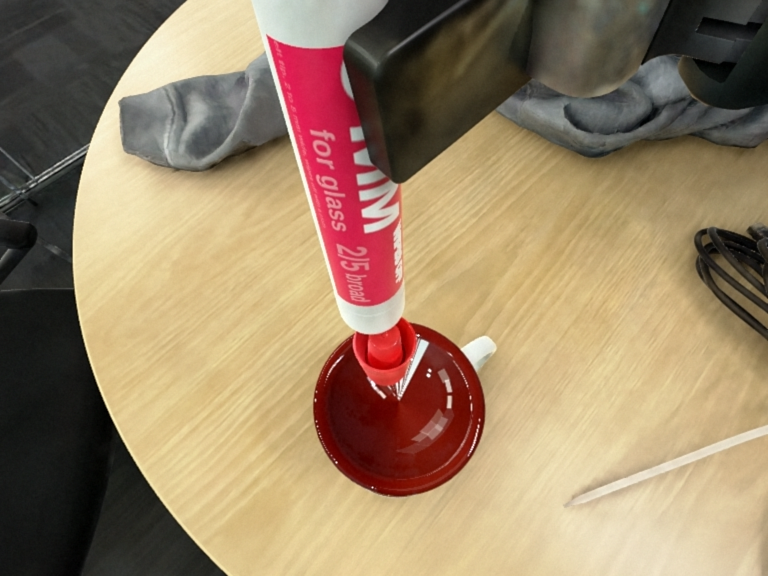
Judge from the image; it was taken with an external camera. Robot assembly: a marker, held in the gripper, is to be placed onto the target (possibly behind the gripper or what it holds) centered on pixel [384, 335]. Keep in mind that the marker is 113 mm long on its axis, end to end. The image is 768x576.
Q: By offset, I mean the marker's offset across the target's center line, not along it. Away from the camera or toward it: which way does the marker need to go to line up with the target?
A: toward
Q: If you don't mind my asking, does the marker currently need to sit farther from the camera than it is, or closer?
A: closer
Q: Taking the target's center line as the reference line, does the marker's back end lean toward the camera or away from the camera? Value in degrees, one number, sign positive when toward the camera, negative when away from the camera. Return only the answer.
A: -3
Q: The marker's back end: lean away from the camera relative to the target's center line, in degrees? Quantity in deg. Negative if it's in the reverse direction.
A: 3
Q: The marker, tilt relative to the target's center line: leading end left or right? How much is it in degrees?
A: 1° right
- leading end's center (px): (372, 305)
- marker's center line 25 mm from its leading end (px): (364, 257)
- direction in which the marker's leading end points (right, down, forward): [0.04, 0.48, 0.88]
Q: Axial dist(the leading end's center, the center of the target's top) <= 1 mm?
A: no
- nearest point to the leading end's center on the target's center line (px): (384, 327)
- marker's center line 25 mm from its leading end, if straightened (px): (367, 262)
